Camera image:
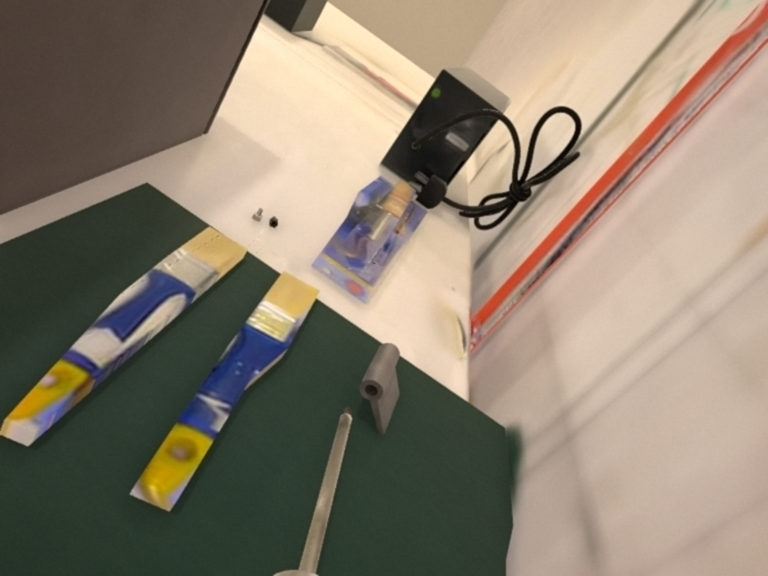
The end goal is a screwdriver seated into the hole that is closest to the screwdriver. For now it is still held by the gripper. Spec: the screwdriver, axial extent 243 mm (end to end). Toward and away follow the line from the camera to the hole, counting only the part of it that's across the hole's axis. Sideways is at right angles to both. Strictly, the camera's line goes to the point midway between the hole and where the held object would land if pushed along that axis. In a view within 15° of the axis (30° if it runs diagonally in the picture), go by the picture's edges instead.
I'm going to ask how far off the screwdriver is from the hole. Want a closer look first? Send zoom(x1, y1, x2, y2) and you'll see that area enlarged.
zoom(300, 360, 400, 460)
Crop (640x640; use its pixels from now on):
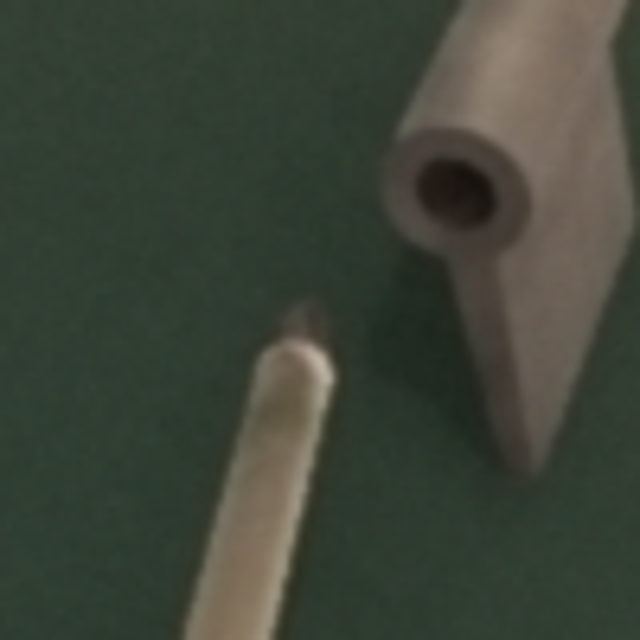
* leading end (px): [311, 307]
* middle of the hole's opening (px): [455, 194]
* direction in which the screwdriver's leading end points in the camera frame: [0.06, -0.33, 0.94]
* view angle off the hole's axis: 37°
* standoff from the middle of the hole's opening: 17.6 mm
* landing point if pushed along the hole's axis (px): [370, 192]

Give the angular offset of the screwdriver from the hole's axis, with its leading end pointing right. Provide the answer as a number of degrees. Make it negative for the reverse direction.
-8

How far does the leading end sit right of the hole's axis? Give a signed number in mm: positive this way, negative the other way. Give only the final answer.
-6.9

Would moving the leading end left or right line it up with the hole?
right

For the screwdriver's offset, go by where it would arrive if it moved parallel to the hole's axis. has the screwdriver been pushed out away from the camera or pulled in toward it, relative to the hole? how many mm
pushed out away from the camera, 4.1 mm

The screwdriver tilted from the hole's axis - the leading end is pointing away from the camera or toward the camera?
away
